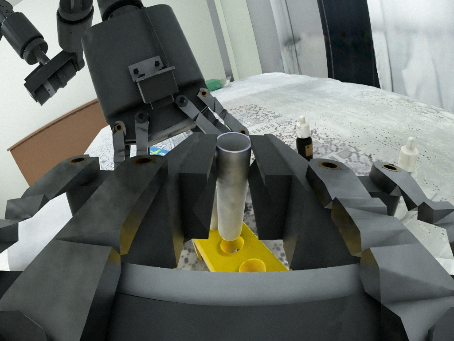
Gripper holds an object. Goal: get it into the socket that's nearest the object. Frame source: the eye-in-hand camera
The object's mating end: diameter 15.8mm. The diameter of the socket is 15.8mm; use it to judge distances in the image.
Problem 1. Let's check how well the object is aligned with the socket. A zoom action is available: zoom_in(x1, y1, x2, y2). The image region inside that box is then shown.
zoom_in(160, 160, 290, 290)
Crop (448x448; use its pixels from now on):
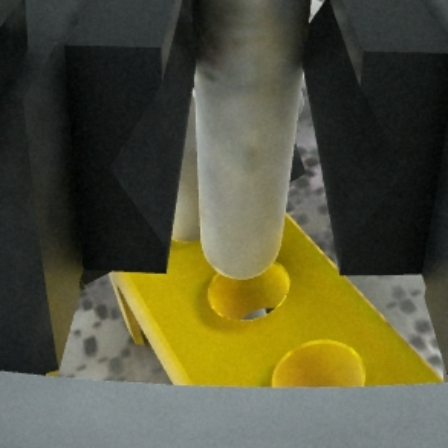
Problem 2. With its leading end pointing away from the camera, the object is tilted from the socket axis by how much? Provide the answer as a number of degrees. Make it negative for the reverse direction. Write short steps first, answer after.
If it were straight, the object would be seen about 44° from end-on
It's seen about 32° from end-on
Its rear end leans 44 - 32 = 12° nearer to the camera, so its leading end points further from the camera
=> 12
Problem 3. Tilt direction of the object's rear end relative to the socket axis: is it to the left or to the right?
Right
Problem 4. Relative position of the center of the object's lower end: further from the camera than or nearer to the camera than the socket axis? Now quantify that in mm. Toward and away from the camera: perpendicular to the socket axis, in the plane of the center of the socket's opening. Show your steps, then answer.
Leading end at (240, 255), socket at (248, 287)
Gap along the axis ≈ 5.1 mm
Pushed straight in, it lands at (245, 270)
Its miss has a component of 16.9 px further from the camera
Scale that way ≈ 3.6 px/mm
Offset = 16.9 / 3.6 = 4.7 mm
=> 4.7 mm further
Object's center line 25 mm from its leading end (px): (243, 179)
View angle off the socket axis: 41°
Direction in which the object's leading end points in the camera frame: [-0.02, 0.75, 0.66]
